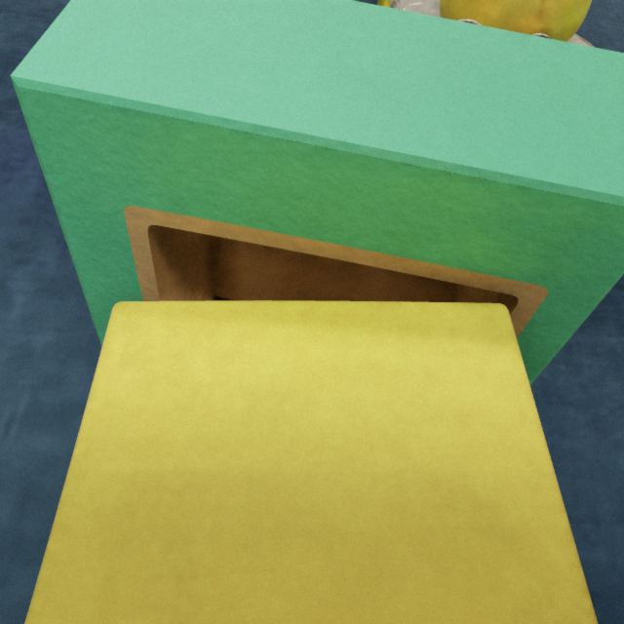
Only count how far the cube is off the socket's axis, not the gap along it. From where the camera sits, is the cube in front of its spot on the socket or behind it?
in front

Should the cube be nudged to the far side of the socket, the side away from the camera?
Yes

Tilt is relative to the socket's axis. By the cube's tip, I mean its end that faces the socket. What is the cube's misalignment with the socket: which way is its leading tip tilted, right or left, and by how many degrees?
Left, 9 degrees

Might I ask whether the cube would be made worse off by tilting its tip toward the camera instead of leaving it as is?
No

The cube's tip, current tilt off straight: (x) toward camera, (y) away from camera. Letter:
y

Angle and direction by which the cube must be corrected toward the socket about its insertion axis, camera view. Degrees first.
6° clockwise

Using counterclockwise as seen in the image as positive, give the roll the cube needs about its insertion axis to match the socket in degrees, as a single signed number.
-6

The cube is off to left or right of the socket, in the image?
Right
